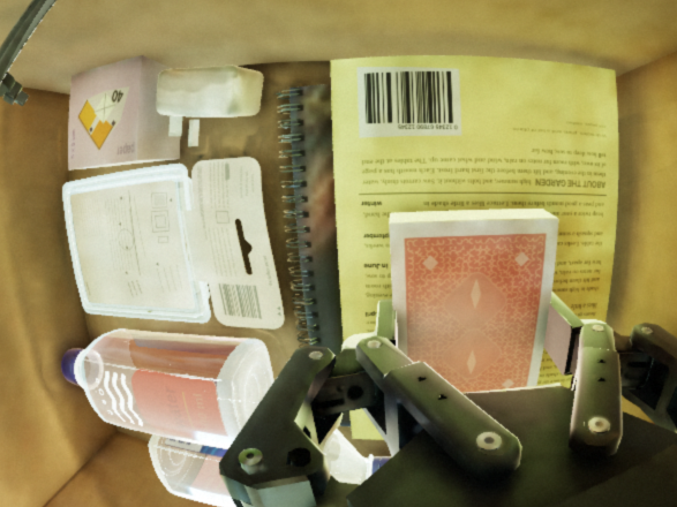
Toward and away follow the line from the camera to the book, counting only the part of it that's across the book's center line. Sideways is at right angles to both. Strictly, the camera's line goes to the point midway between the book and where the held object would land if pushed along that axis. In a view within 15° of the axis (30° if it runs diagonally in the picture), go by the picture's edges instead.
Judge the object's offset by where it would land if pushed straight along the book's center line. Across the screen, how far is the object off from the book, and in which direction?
16 mm to the left
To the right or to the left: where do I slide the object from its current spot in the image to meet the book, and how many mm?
To the right, 16 mm
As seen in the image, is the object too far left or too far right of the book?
Too far left
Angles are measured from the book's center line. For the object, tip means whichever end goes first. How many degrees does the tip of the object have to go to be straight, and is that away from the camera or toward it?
5°, away from the camera
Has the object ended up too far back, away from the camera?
Yes
